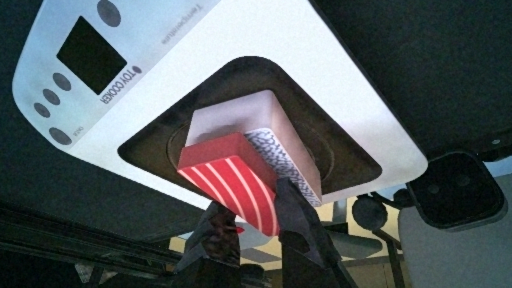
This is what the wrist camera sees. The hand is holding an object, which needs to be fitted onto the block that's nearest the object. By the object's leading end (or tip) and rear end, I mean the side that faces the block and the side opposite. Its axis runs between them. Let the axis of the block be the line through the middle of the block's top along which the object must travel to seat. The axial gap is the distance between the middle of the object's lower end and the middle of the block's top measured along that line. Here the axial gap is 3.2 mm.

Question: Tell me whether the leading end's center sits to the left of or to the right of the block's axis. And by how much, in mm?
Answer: 2.4 mm left
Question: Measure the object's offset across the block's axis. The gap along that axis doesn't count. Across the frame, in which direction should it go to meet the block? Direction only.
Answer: right
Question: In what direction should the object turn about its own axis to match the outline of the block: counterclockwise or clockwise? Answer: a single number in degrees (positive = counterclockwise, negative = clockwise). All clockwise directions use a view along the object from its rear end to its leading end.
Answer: -1
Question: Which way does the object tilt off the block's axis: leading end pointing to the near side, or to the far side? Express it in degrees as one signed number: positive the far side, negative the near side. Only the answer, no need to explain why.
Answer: 1
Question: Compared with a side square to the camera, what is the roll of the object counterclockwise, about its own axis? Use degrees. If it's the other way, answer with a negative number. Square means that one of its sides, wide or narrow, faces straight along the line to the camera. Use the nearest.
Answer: 28
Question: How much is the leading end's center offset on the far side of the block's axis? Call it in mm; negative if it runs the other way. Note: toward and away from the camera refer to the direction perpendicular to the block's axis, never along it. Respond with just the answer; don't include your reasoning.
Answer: -2.4
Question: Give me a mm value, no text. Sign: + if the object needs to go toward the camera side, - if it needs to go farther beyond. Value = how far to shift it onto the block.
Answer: -2.4
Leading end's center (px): (257, 185)
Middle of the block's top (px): (262, 181)
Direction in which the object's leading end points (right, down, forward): [0.05, -0.81, 0.59]
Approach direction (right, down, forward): [0.06, -0.81, 0.58]
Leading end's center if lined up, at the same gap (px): (262, 188)
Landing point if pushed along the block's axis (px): (257, 179)
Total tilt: 1 degree
